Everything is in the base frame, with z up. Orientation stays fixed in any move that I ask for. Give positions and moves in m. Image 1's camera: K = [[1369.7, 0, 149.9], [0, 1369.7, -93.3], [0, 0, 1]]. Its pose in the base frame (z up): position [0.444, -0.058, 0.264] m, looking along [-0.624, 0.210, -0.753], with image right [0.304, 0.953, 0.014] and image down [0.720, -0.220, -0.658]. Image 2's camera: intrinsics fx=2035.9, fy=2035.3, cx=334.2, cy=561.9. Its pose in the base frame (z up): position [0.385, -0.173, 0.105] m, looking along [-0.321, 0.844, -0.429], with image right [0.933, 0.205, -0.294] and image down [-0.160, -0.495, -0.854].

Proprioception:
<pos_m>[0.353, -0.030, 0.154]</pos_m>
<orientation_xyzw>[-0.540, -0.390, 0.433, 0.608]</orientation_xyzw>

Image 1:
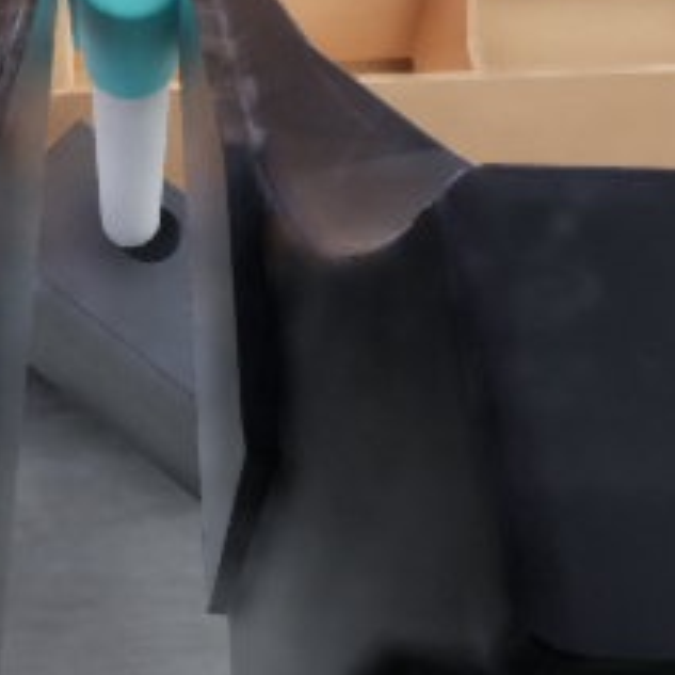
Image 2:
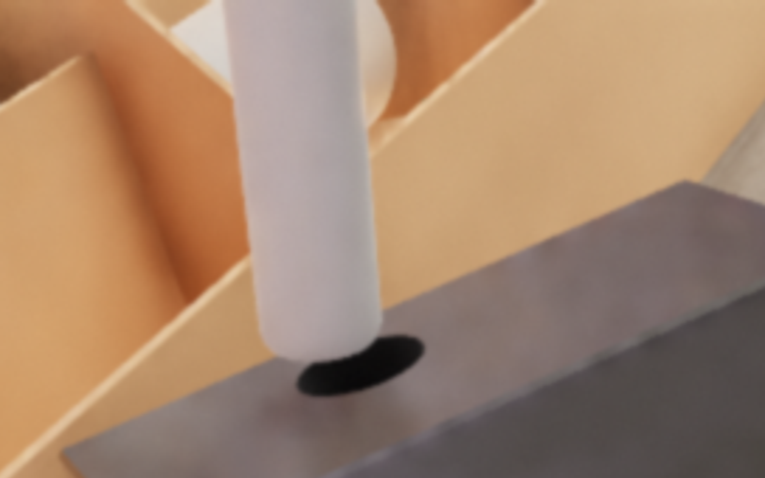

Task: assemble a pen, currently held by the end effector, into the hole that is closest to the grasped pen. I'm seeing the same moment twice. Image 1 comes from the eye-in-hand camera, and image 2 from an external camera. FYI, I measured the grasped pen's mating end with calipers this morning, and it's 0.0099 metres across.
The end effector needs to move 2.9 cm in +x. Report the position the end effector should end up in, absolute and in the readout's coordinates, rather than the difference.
[0.382, -0.030, 0.154]

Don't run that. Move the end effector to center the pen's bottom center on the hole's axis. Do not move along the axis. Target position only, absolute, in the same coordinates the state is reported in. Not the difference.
[0.354, -0.027, 0.154]
